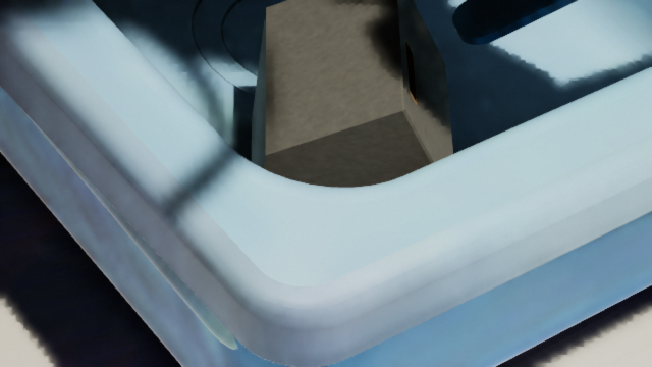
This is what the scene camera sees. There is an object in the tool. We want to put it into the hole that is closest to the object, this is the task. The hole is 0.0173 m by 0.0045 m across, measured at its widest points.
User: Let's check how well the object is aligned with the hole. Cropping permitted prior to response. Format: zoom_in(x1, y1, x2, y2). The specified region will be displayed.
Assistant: zoom_in(340, 0, 500, 160)
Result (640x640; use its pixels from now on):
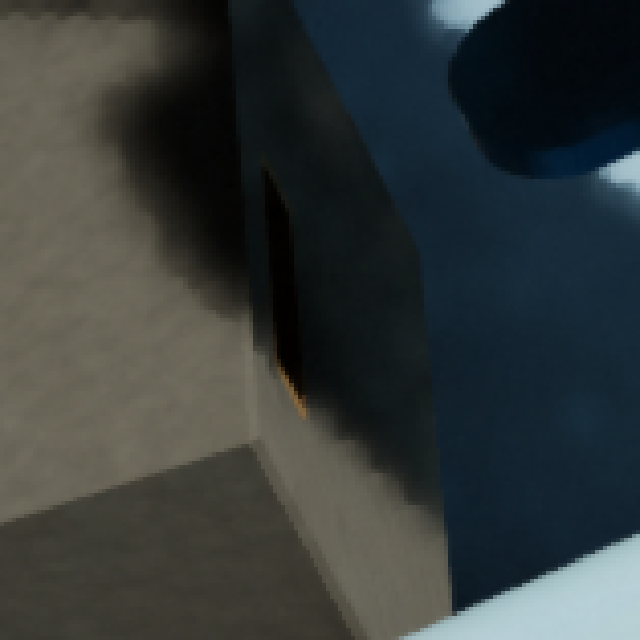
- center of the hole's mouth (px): (283, 284)
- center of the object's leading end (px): (464, 124)
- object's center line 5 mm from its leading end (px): (544, 86)
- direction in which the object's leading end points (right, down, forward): [-0.90, 0.43, 0.04]
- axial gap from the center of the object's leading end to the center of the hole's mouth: 12.9 mm
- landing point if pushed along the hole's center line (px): (255, 194)
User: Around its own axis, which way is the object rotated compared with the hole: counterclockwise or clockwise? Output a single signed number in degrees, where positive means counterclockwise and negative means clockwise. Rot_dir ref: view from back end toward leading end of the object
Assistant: -1
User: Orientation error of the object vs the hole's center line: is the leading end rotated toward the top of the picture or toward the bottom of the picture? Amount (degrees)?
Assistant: 7 deg down
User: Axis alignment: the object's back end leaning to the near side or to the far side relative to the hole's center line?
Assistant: far side
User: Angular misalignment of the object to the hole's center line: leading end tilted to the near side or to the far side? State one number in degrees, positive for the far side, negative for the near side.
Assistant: -13
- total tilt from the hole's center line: 15 deg
